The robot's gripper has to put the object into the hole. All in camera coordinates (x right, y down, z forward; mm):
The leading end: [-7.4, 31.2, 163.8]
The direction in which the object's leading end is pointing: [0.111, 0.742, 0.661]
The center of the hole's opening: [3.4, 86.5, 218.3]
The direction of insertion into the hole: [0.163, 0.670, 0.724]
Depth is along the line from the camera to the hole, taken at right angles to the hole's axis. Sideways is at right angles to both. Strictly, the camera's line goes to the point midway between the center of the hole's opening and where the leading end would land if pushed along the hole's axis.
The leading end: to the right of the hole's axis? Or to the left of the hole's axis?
Right
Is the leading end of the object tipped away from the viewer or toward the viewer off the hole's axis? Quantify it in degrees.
4 degrees toward
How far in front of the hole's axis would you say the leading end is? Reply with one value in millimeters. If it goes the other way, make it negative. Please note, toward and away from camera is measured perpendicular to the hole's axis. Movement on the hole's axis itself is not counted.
-3
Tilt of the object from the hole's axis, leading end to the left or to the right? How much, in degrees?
5 degrees left
